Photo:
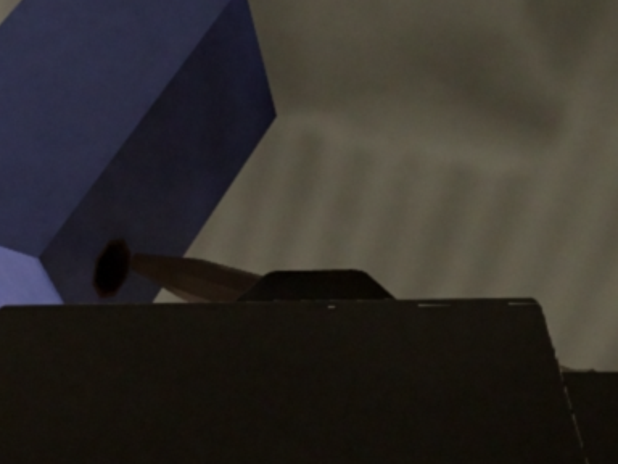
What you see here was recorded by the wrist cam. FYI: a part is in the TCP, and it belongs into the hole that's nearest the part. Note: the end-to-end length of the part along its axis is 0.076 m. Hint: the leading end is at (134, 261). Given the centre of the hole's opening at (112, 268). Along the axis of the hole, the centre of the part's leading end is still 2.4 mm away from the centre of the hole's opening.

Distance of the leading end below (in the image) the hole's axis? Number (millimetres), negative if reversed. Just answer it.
-2.3

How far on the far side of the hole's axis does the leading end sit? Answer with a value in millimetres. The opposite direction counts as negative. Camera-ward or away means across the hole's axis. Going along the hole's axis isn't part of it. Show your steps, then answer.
Leading end at (134, 261), hole at (112, 268)
Gap along the axis ≈ 2.4 mm
Pushed straight in, it lands at (122, 257)
Its miss has a component of 7.0 px away from the camera
Scale that way ≈ 3.38 px/mm
Offset = 7.0 / 3.38 = 2.1 mm
So: 2.1

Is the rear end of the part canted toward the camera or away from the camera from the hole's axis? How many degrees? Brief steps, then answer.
If it were straight, the part would be seen about 58° from end-on
It's seen about 52° from end-on
Its rear end leans 58 - 52 = 6° toward the camera, so its leading end points away from the camera
So: toward, 6°

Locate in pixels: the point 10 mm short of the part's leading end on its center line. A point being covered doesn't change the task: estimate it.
(182, 276)

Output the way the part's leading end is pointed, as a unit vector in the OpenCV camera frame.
[-0.80, -0.27, 0.54]

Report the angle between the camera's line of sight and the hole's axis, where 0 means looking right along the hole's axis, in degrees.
57°
